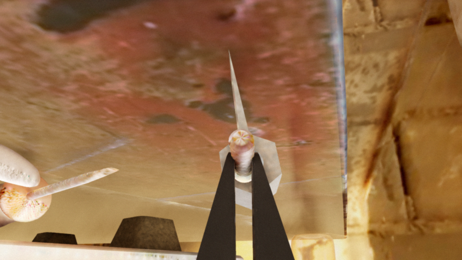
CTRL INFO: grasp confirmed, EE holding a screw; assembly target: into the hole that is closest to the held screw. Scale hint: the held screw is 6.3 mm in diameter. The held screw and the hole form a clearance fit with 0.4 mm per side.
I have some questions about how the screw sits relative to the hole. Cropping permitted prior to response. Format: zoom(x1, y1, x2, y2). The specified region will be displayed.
zoom(190, 100, 310, 220)
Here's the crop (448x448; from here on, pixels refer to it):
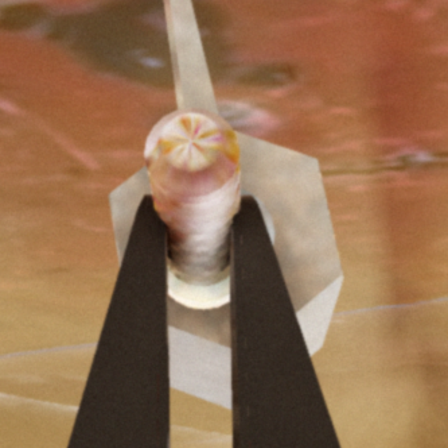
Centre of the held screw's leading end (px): (203, 267)
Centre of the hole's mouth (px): (224, 233)
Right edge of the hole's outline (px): (275, 232)
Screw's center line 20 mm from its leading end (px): (193, 165)
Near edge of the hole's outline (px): (225, 282)
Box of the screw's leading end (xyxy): [156, 222, 250, 313]
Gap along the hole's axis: 2.3 mm
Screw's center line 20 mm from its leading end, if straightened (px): (199, 169)
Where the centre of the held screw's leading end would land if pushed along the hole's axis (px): (204, 276)
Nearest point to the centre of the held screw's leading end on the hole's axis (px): (224, 223)
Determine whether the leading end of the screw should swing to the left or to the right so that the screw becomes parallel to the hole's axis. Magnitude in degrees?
Left, 1°
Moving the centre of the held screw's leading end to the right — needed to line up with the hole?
Yes
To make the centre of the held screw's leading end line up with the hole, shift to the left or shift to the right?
Right
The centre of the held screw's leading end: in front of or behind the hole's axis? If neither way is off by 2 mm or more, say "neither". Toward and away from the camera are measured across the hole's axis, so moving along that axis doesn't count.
In front
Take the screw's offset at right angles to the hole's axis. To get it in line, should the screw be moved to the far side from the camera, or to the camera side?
To the far side from the camera, 3.1 mm.
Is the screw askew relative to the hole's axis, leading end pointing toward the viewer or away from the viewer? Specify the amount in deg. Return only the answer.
Toward, 1°
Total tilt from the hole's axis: 1°
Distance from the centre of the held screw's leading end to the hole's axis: 3.4 mm
